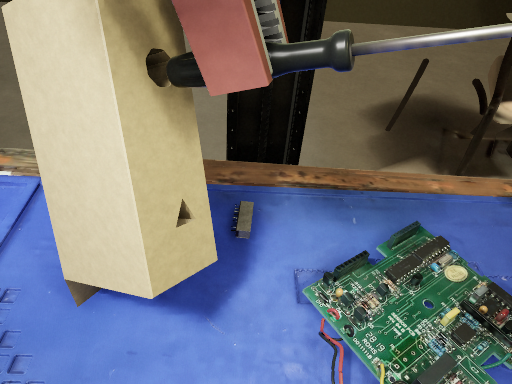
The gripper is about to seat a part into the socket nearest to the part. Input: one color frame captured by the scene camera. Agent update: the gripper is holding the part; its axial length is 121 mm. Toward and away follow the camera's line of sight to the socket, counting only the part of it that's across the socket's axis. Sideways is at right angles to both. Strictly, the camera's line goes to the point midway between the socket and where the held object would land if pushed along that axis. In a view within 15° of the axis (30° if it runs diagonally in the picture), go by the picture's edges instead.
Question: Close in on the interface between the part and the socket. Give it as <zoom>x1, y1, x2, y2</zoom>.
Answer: <zoom>140, 30, 240, 130</zoom>
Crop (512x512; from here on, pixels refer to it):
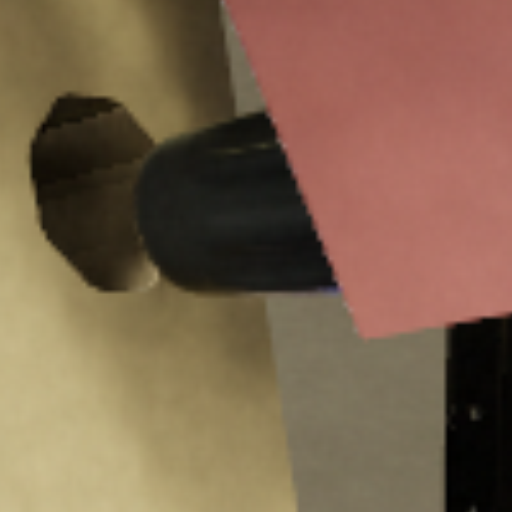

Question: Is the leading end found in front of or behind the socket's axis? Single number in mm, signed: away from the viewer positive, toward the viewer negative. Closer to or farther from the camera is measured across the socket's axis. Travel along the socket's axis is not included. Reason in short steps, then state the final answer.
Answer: Leading end at [164, 219], socket at [106, 194]
Gap along the axis ≈ 3.6 mm
Pushed straight in, it lands at [125, 229]
Its miss has a component of 7.7 px away from the viewer
Scale that way ≈ 10.86 px/mm
Offset = 7.7 / 10.86 = 0.7 mm
Answer: 0.7

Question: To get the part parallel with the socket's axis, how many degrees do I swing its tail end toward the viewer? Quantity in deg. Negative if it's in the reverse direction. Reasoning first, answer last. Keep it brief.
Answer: If it were straight, the part would be seen about 46° from end-on
It's seen about 55° from end-on
Its tail end leans 55 - 46 = 9° away from the viewer, so its leading end points toward the viewer
Answer: 9

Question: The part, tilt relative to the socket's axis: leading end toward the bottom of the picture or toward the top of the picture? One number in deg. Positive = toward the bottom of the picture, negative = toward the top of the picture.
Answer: -6
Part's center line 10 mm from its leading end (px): [295, 203]
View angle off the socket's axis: 45°
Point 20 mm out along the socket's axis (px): [338, 132]
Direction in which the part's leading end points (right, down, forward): [-0.92, -0.02, 0.40]
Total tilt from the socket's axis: 10°
